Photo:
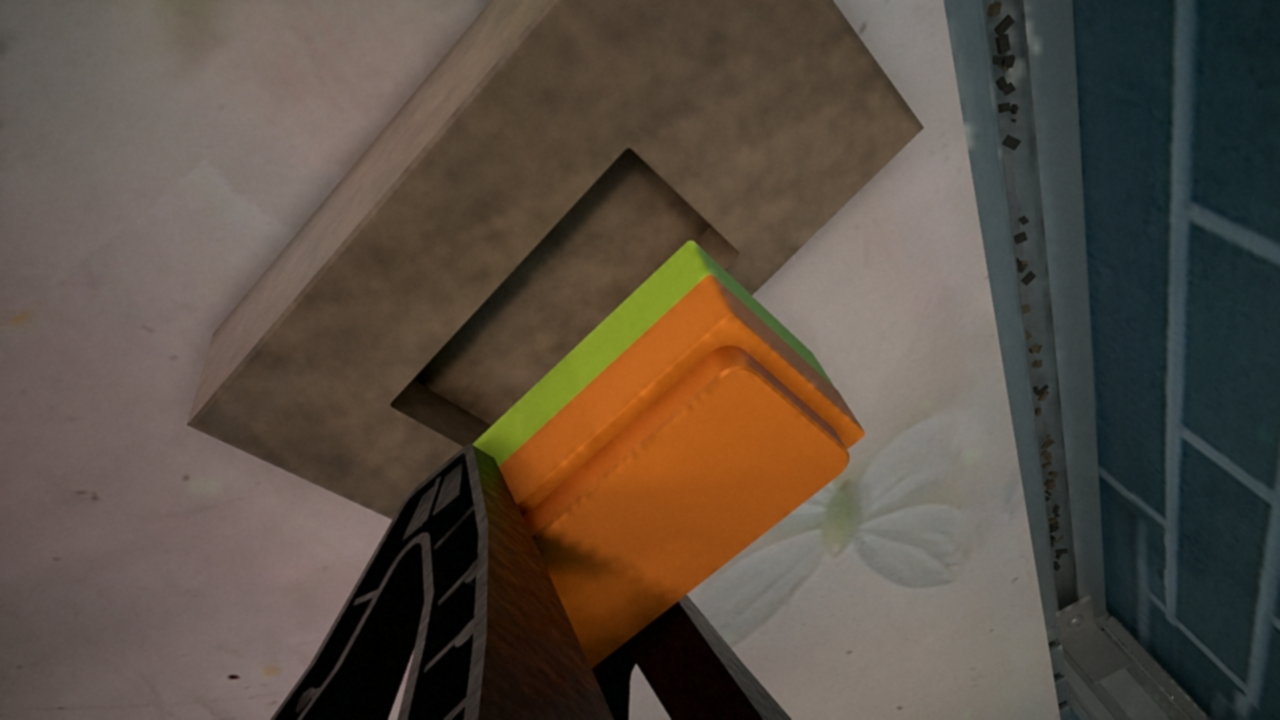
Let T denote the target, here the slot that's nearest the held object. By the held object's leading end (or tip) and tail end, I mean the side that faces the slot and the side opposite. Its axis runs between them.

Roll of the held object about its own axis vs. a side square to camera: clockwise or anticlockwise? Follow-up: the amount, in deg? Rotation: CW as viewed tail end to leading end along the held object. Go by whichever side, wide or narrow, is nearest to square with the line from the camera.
Anticlockwise, 33°
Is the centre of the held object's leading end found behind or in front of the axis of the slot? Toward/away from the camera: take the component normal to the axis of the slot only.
Behind
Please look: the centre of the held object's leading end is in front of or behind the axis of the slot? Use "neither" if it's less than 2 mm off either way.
Behind
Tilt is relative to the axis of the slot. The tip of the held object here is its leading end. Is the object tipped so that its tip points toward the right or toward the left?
Its tip points toward the right.
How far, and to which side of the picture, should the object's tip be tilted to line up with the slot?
5° to the left
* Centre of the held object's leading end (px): (607, 432)
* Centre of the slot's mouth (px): (567, 328)
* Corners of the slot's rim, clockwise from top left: (628, 145), (741, 253), (517, 476), (388, 405)
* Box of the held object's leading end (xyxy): [402, 237, 815, 583]
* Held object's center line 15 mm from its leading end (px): (624, 498)
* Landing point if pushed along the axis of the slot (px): (569, 339)
